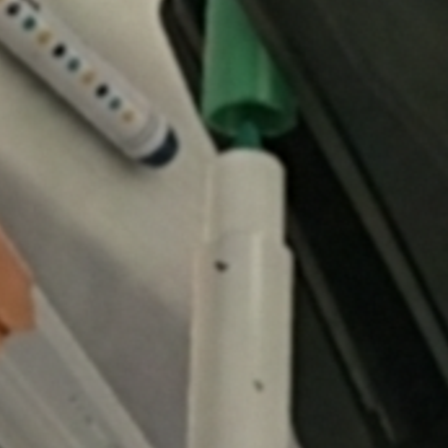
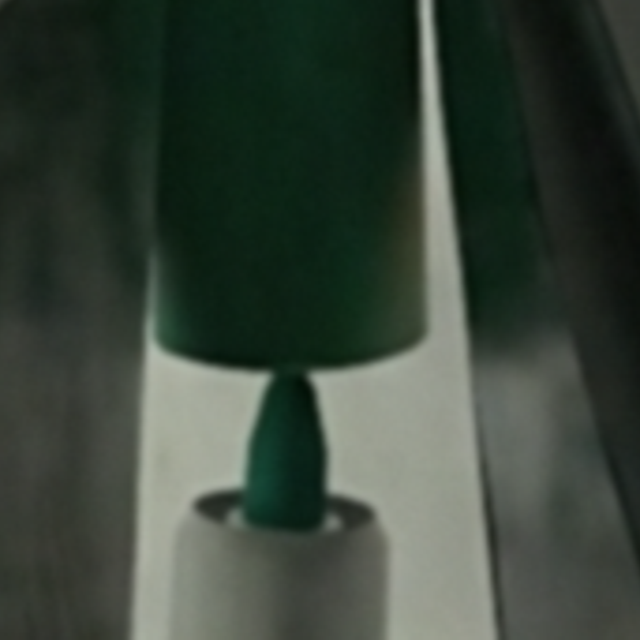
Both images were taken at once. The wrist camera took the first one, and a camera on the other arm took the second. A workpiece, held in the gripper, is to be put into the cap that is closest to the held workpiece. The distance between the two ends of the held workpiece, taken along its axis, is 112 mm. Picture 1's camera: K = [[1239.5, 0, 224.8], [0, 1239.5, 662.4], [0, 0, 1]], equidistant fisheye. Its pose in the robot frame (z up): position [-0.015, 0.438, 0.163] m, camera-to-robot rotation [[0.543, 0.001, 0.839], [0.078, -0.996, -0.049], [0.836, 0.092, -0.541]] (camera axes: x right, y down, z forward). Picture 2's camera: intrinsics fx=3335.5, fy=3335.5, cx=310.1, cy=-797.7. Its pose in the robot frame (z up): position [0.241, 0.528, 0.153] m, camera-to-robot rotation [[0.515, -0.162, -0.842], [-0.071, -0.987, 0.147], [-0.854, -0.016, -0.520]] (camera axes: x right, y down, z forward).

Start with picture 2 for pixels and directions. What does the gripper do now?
Tilt the workpiece's rear end 4° right, pivoting on its leading end. Then guide it straight in.
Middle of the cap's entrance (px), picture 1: (248, 118)
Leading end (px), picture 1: (247, 123)
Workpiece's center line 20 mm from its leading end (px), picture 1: (243, 263)
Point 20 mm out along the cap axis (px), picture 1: (242, 262)
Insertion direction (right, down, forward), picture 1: [0.04, -1.00, -0.01]
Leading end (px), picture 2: (292, 363)
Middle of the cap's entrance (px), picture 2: (291, 347)
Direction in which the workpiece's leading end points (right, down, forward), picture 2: [0.05, -0.99, 0.14]
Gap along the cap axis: 0.7 mm
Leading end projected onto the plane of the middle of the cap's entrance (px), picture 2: (291, 347)
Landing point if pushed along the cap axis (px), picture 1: (247, 118)
